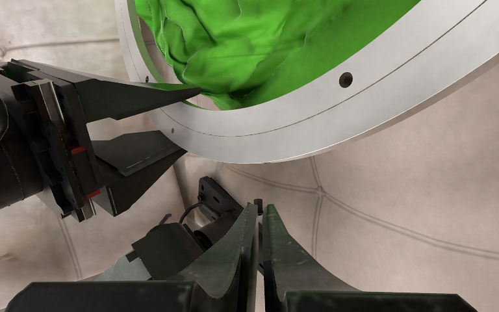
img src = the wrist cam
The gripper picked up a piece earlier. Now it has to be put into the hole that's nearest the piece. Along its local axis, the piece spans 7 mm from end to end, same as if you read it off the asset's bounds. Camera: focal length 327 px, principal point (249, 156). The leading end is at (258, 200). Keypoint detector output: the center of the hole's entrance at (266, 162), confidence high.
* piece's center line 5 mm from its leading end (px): (258, 210)
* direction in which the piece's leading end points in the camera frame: [-0.03, -0.89, 0.46]
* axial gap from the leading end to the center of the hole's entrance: 17.4 mm
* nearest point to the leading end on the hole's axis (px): (268, 199)
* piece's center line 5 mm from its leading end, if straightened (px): (258, 210)
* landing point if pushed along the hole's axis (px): (256, 163)
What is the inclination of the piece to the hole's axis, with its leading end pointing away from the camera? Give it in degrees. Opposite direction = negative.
23
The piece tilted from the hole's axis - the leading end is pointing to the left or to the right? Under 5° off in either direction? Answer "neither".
neither
